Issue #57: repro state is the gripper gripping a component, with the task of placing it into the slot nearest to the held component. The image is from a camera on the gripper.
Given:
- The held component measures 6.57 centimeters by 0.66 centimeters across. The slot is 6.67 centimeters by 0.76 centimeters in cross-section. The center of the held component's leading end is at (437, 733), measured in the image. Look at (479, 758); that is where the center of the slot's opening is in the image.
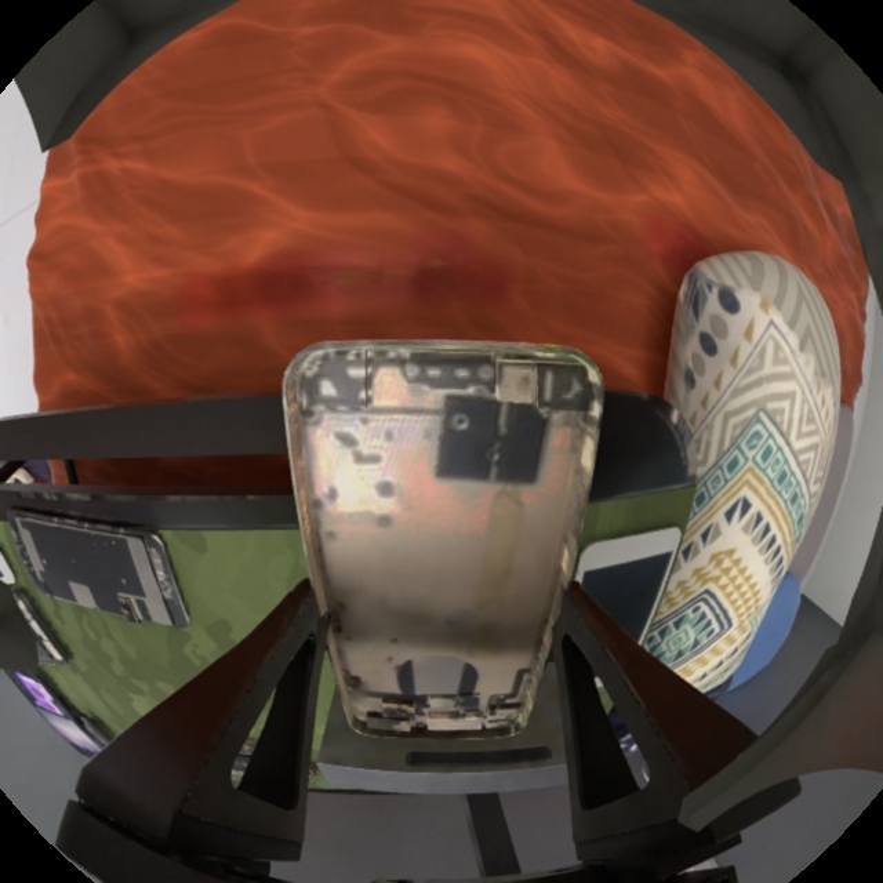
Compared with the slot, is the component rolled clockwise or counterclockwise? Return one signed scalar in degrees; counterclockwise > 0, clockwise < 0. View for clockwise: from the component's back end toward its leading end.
0
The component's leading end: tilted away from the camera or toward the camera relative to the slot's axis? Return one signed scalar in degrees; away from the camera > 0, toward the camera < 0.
+1
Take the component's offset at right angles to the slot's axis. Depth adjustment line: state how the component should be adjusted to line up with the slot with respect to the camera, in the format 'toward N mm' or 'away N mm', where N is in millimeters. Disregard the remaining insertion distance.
away 5.7 mm
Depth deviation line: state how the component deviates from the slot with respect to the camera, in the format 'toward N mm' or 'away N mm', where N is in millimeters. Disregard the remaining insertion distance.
toward 5.7 mm
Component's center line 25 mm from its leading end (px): (437, 702)
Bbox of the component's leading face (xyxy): [365, 724, 509, 740]
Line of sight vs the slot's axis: 25°
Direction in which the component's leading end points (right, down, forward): [-0.02, 0.94, 0.33]
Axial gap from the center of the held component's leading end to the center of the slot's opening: 32.9 mm
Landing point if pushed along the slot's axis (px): (437, 765)
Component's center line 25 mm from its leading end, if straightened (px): (437, 701)
